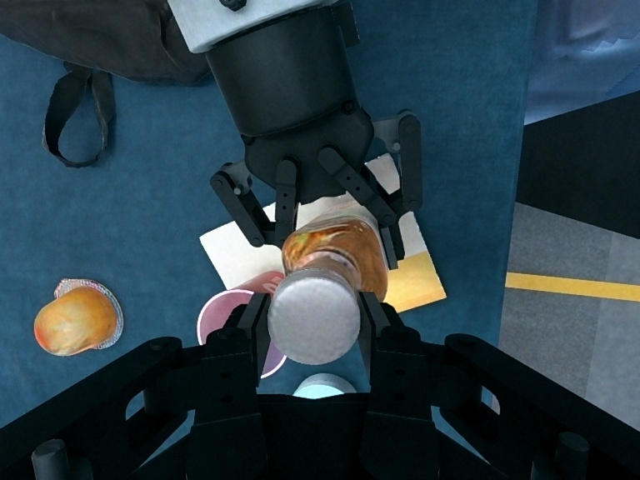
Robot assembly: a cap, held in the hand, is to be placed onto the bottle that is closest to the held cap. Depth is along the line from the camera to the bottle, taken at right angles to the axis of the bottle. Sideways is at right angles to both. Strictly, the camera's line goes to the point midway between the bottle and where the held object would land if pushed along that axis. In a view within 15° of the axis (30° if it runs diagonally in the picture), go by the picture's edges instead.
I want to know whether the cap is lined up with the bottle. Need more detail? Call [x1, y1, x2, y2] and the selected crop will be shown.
[250, 230, 390, 370]
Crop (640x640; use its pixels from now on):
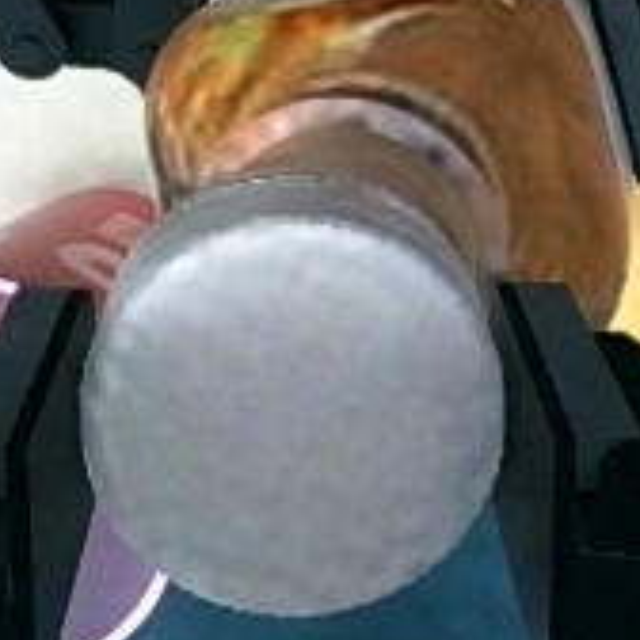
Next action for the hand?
Tilt the cap's back end 11° left and 6° farther from the camera, pivoting on its leading end. Then slide it straight on.
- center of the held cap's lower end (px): [293, 353]
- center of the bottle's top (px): [326, 291]
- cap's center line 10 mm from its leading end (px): [293, 394]
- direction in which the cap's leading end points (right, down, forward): [-0.02, -0.20, 0.98]
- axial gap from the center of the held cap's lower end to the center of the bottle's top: 18 mm
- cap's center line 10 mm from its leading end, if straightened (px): [270, 394]
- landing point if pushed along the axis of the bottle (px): [328, 291]
